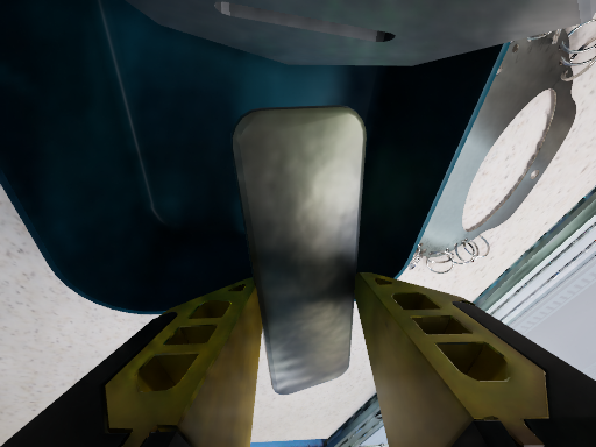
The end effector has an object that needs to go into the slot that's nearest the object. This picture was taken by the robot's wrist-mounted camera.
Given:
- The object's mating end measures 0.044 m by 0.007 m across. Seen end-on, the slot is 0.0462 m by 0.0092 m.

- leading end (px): [300, 106]
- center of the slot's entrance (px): [309, 24]
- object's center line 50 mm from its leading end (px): [306, 250]
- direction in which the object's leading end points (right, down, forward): [-0.05, -0.91, -0.41]
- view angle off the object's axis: 85.8 deg
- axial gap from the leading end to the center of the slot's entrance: 18.7 mm
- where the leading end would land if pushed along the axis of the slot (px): [308, 23]
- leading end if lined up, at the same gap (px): [301, 106]
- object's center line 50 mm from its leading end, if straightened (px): [286, 244]
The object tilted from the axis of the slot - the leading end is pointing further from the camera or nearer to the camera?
further
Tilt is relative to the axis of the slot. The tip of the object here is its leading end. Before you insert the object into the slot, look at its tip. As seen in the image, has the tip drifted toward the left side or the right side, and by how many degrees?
The left side, 9.0 degrees
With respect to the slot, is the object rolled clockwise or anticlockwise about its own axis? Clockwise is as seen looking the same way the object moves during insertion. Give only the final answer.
clockwise
